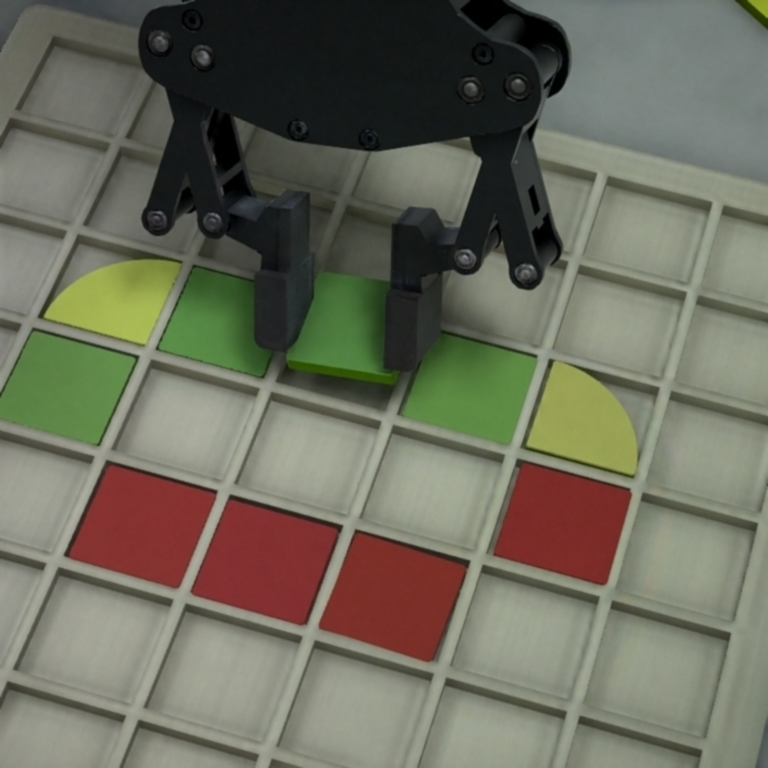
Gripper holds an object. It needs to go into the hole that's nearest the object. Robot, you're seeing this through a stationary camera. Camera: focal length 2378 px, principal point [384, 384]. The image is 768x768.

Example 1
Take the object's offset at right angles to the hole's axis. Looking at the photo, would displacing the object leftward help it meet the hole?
Yes
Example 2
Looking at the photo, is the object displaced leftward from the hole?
No
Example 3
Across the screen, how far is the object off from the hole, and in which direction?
2.1 mm to the right
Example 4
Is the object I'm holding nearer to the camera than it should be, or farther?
It's nearer than it should be.
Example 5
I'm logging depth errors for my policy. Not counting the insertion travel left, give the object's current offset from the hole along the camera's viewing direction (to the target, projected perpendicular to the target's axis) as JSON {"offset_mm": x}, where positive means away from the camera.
{"offset_mm": -0.7}
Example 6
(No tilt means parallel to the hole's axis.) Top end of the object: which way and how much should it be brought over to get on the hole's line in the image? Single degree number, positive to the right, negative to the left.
11°
